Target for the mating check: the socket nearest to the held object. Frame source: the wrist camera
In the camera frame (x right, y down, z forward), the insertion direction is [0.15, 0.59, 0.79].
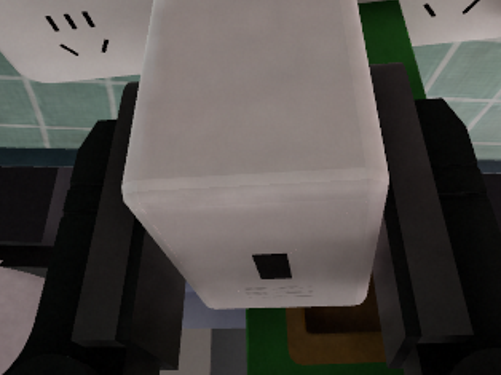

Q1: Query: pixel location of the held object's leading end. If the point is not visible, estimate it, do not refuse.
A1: [279, 182]
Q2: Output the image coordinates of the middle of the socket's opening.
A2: [354, 221]
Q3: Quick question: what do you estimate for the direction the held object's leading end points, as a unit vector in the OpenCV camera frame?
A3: [0.13, 0.61, 0.78]
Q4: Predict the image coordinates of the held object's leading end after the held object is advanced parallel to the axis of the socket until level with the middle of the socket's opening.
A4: [290, 230]
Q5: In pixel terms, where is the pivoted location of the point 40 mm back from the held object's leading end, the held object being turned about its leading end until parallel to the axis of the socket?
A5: [253, 62]
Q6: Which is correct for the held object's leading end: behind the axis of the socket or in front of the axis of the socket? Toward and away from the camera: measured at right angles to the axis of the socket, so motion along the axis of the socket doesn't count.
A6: in front
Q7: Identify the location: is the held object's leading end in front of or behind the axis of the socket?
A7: in front
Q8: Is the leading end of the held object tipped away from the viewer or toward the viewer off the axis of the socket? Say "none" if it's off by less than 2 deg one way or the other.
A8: none
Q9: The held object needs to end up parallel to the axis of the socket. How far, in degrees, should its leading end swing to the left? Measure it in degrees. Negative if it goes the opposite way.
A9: -1
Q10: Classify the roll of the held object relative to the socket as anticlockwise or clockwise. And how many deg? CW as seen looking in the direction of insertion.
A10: clockwise, 1 deg
